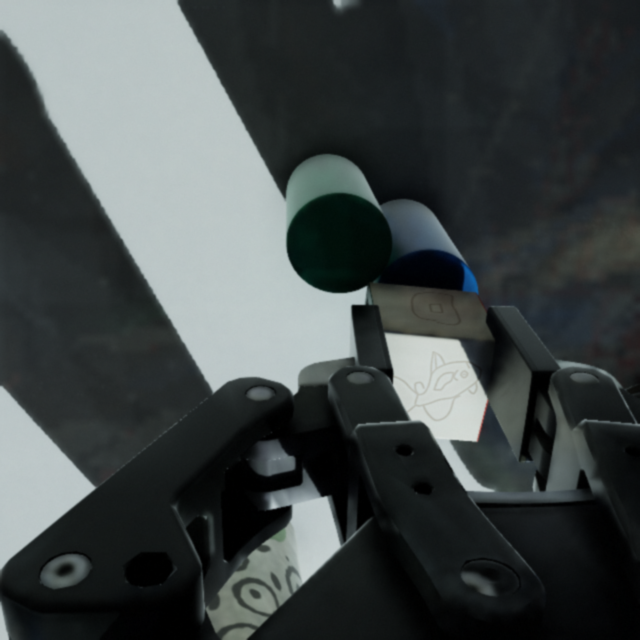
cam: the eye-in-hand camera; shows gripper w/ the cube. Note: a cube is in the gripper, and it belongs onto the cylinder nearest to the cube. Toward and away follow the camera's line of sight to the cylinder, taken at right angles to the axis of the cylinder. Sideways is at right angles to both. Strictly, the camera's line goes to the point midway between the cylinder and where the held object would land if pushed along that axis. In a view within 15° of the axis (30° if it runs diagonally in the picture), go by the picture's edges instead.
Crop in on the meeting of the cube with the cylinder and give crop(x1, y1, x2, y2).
crop(280, 160, 560, 440)
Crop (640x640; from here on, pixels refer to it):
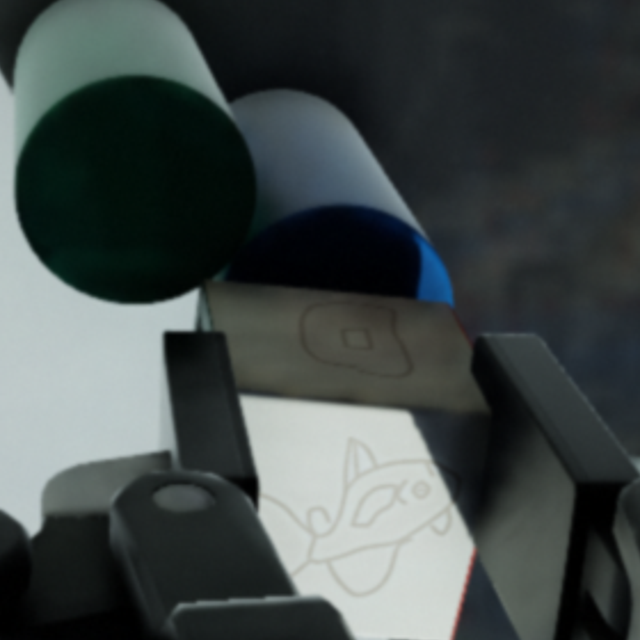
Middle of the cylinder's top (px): [335, 321]
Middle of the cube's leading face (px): [304, 396]
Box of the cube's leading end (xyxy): [168, 276, 449, 508]
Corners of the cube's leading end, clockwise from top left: [201, 276], [449, 300], [400, 508], [168, 488]
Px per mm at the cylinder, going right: 8.2
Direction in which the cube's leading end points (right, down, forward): [-0.02, -0.45, 0.89]
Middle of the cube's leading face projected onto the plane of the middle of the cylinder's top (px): [301, 389]
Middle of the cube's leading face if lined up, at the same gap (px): [338, 328]

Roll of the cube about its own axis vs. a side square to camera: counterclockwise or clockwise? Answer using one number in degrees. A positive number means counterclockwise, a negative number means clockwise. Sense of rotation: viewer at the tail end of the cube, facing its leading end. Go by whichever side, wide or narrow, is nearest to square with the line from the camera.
-24.5

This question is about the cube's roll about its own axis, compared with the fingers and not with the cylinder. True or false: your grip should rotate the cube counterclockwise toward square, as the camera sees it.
True

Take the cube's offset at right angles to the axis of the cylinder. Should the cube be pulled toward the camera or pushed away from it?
pulled

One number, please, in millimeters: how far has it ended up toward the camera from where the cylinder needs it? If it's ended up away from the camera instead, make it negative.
-7.0 mm

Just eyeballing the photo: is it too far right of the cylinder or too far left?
It's too far left.

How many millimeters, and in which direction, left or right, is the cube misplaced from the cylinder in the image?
7.0 mm, left

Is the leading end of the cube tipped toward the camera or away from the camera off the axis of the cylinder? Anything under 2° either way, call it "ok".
Toward

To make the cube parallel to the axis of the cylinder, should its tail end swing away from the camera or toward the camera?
Toward

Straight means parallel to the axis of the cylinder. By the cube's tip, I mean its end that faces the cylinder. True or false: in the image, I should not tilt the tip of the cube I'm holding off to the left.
False

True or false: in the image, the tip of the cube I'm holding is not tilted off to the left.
True
